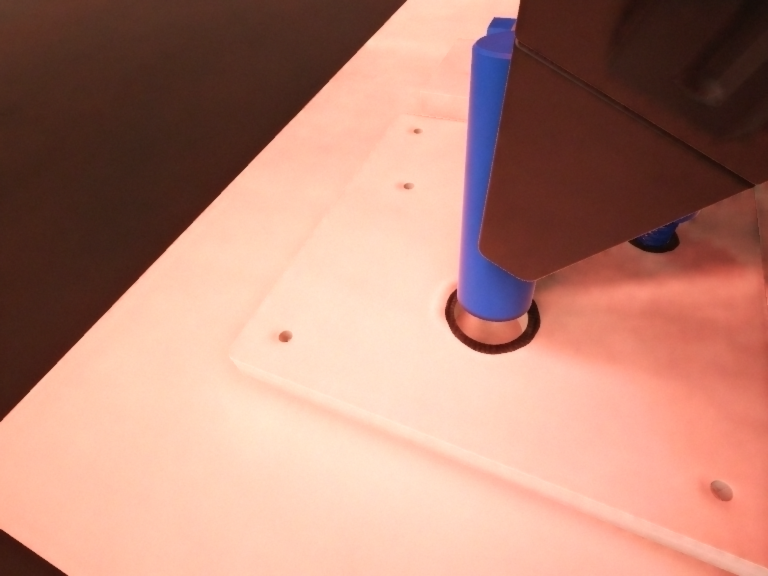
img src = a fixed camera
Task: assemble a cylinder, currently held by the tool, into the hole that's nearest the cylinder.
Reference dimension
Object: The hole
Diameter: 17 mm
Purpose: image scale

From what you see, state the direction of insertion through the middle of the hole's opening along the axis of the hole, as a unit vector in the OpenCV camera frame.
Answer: [0.09, 0.61, 0.78]
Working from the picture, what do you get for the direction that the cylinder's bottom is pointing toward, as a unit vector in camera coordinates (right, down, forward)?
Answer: [0.07, 0.75, 0.66]
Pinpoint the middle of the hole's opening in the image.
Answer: (490, 313)
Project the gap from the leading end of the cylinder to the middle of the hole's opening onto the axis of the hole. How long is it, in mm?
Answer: 8.7 mm
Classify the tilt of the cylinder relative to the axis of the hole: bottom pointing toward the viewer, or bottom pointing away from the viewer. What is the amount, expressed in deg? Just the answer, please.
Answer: toward, 10°
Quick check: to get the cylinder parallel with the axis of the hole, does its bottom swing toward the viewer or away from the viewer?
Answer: away
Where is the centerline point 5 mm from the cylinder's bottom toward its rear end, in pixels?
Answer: (495, 280)
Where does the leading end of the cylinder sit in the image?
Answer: (493, 297)
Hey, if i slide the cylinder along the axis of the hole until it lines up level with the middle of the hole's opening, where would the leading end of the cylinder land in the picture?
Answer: (489, 319)
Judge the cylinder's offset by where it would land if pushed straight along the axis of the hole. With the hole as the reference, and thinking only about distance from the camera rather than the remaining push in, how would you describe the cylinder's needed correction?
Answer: Further from the camera
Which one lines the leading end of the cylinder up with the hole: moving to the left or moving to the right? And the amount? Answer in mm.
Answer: 0.0 mm
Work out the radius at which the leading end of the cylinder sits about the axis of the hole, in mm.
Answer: 2.0 mm
